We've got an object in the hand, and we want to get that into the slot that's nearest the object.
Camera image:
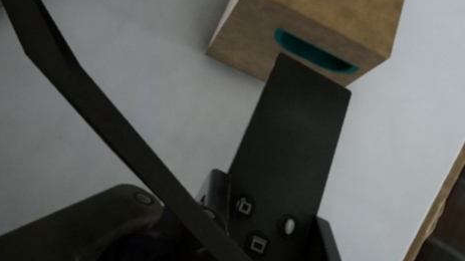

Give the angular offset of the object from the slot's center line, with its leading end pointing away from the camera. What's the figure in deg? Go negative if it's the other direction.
9
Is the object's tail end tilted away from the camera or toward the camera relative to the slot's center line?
toward
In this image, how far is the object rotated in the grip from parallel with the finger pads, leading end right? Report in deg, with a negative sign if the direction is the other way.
1
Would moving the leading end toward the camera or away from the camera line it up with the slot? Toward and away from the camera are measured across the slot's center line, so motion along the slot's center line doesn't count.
away
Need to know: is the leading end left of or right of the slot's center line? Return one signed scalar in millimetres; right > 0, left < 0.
2.4
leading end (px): (310, 78)
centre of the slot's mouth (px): (313, 54)
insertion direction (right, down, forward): [0.27, -0.83, 0.49]
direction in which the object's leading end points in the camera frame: [0.27, -0.73, 0.63]
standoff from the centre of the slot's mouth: 18.0 mm
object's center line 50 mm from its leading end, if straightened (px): (275, 182)
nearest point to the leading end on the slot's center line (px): (302, 86)
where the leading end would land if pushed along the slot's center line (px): (321, 45)
